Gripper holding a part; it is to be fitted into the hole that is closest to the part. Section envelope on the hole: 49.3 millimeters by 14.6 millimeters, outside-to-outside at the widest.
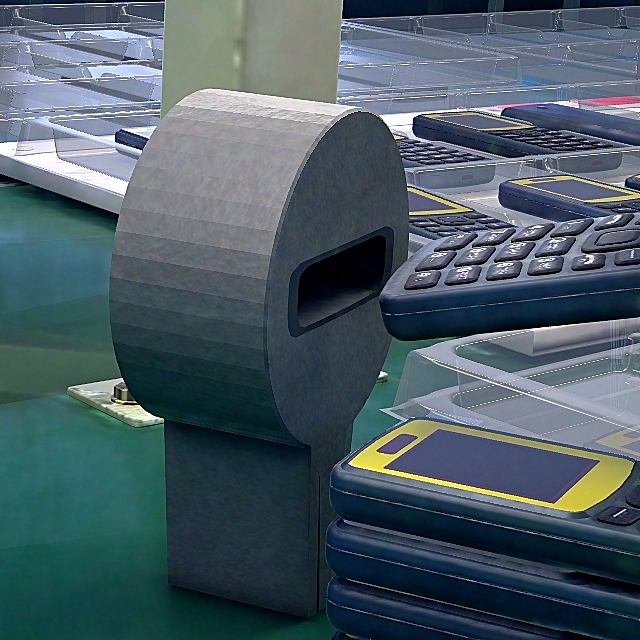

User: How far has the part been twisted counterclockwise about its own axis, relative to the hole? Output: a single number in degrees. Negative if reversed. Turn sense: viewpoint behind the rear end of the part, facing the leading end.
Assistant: +7
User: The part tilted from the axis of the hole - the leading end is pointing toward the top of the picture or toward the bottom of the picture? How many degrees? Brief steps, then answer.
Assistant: Leading end at (399, 289)
50 mm back along its center line: (609, 264)
If it were straight, that would be at (606, 323)
The difference has a component of 58.9 px toward the top of the picture
At about 4.5 px/mm, that's 58.9 / 4.5 = 13.1 mm
Its rear end leans asin(13.1 / 50) = 15° that way, so its leading end points toward the bottom of the picture
Answer: Down, 15 degrees
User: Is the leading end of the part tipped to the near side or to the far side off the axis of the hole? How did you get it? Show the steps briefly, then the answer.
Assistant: If it were straight, the part would be seen about 69° from end-on
It's seen about 71° from end-on
Its rear end leans 71 - 69 = 2° to the far side, so its leading end points to the near side
Answer: Near side
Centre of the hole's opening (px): (343, 279)
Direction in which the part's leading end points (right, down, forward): [-0.92, 0.10, 0.37]
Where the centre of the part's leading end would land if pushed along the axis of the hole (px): (343, 279)
